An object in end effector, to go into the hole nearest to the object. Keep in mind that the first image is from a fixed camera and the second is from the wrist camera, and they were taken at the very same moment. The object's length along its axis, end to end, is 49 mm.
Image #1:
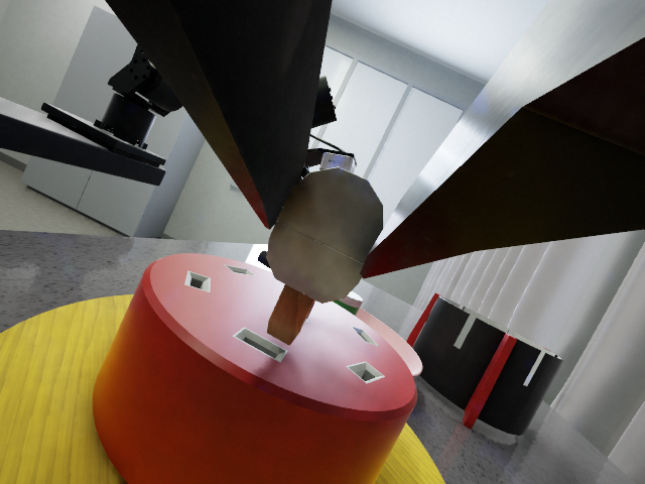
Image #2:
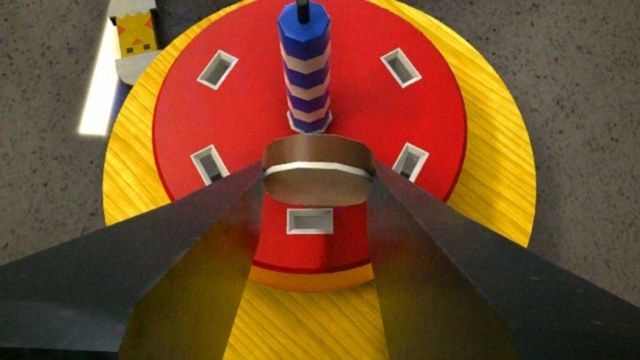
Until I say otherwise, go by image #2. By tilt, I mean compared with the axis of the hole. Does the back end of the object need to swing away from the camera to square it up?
Yes
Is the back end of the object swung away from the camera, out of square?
No
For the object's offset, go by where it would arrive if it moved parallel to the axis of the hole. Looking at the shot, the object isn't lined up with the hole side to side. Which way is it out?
Right
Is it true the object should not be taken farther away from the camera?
Yes
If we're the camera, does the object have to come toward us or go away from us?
toward us
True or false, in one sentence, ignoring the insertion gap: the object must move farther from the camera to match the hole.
False, it must not move farther from the camera.
